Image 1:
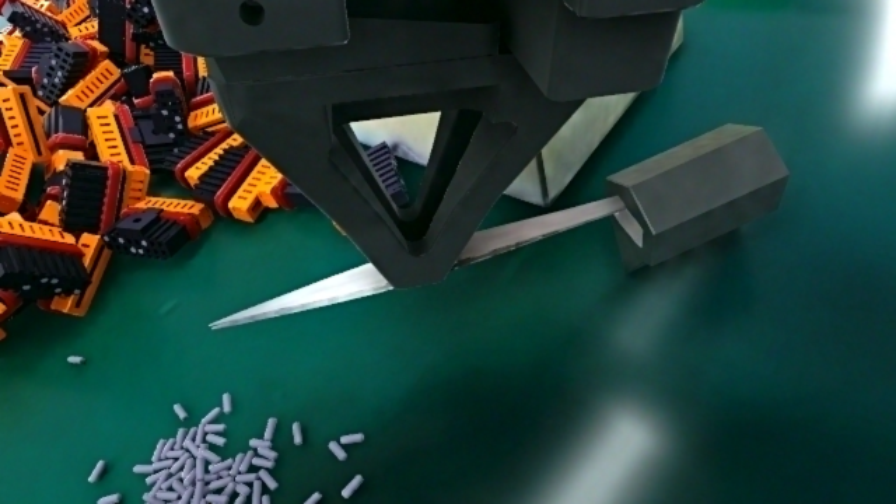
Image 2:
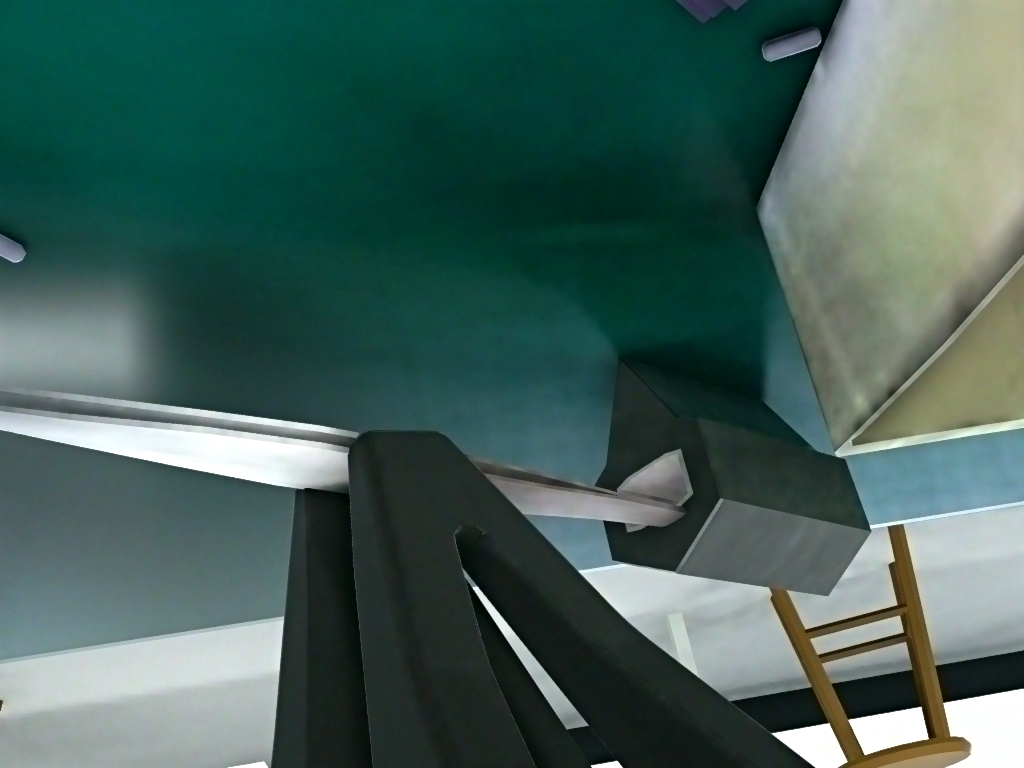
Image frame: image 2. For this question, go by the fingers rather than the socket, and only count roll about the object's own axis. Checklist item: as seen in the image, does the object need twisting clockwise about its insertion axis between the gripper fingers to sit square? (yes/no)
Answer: No
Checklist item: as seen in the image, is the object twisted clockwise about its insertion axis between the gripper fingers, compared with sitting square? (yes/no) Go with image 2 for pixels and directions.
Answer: Yes
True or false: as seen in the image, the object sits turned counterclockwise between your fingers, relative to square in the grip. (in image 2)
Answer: False
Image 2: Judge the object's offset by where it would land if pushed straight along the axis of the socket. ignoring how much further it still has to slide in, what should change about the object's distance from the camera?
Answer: make it farther
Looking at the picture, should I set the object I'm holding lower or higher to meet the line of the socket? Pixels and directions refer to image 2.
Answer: higher
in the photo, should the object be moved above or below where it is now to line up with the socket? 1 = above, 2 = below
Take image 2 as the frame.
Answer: 1
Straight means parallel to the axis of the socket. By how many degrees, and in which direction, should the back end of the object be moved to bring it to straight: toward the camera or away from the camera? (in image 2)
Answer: 7°, away from the camera
